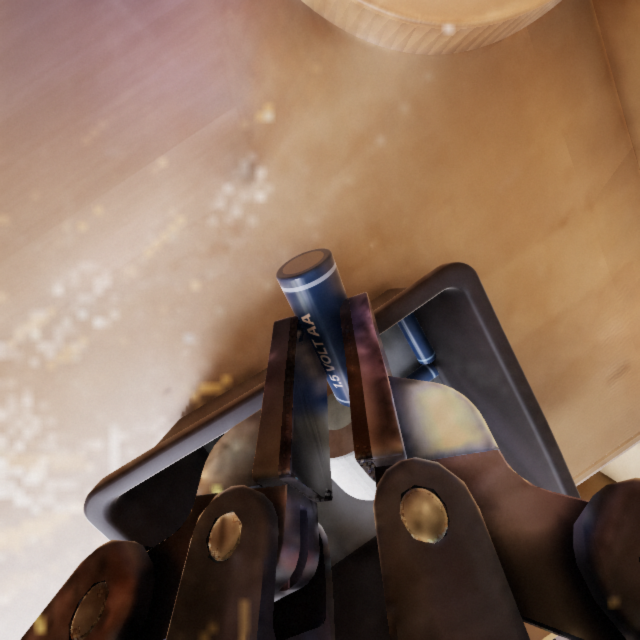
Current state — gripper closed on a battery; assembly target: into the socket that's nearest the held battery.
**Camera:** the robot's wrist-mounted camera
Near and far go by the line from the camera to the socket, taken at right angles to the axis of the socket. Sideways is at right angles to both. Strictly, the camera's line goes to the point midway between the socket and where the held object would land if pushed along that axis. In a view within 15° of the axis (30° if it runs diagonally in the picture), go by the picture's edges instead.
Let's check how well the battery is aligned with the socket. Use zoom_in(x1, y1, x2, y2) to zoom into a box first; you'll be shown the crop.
zoom_in(210, 240, 480, 510)
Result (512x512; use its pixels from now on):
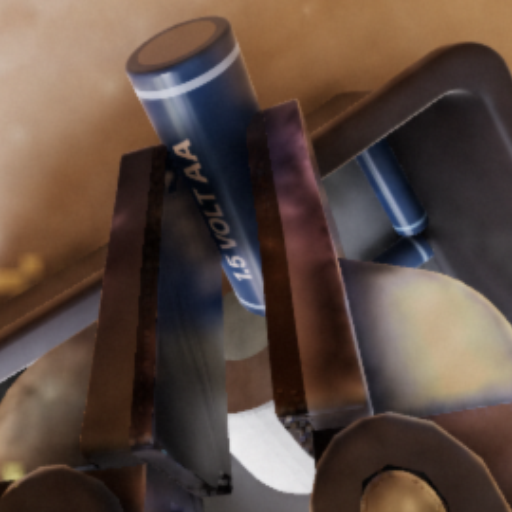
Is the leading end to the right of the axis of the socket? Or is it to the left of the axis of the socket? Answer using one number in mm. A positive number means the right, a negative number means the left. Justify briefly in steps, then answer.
Leading end at (277, 285), socket at (243, 319)
Gap along the axis ≈ 3.4 mm
Pushed straight in, it lands at (285, 297)
Its miss has a component of 46.5 px to the right
Scale that way ≈ 5.62 px/mm
Offset = 46.5 / 5.62 = 8.3 mm
Answer: 8.3
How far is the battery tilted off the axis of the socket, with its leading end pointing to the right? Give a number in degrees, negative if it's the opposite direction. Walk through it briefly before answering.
Leading end at (277, 285)
30 mm back along its center line: (220, 153)
If it were straight, that would be at (191, 158)
The difference has a component of 25.1 px to the right
At about 6.88 px/mm, that's 25.1 / 6.88 = 3.6 mm
Its rear end leans asin(3.6 / 30) = 7° that way, so its leading end points to the left
Answer: -7
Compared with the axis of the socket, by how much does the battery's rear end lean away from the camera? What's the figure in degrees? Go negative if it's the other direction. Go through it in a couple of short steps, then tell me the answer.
If it were straight, the battery would be seen about 46° from end-on
It's seen about 41° from end-on
Its rear end leans 46 - 41 = 5° nearer to the camera, so its leading end points further from the camera
Answer: -5
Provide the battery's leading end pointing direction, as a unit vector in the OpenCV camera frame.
[0.34, 0.77, 0.53]
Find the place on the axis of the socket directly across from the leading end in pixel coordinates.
(235, 307)
